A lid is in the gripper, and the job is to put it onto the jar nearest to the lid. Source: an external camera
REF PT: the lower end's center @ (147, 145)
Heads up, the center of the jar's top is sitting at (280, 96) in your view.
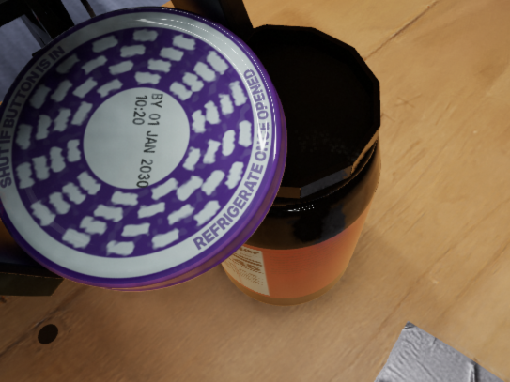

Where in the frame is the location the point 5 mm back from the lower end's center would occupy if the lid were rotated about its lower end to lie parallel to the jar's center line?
(141, 134)
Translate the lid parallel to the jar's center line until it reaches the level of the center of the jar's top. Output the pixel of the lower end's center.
(162, 172)
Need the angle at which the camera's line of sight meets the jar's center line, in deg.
38 deg
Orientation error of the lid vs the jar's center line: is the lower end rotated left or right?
Right
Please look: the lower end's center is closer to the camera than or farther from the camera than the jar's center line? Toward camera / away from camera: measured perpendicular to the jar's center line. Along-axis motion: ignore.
Closer
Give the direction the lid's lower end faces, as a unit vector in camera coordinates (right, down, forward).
[0.04, 0.27, 0.96]
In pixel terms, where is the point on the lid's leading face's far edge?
(121, 28)
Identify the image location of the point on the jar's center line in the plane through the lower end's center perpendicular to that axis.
(279, 64)
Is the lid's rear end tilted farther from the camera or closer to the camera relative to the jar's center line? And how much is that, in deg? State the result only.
Closer, 13 deg
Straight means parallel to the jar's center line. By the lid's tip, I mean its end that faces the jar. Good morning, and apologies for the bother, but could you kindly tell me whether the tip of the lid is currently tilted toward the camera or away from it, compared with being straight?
Away
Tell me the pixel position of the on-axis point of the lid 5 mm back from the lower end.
(139, 139)
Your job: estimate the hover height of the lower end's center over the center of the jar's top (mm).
14.0 mm
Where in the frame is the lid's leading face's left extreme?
(10, 184)
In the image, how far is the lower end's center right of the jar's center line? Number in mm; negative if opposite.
-36.8
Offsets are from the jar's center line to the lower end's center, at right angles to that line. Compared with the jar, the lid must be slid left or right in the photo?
Right
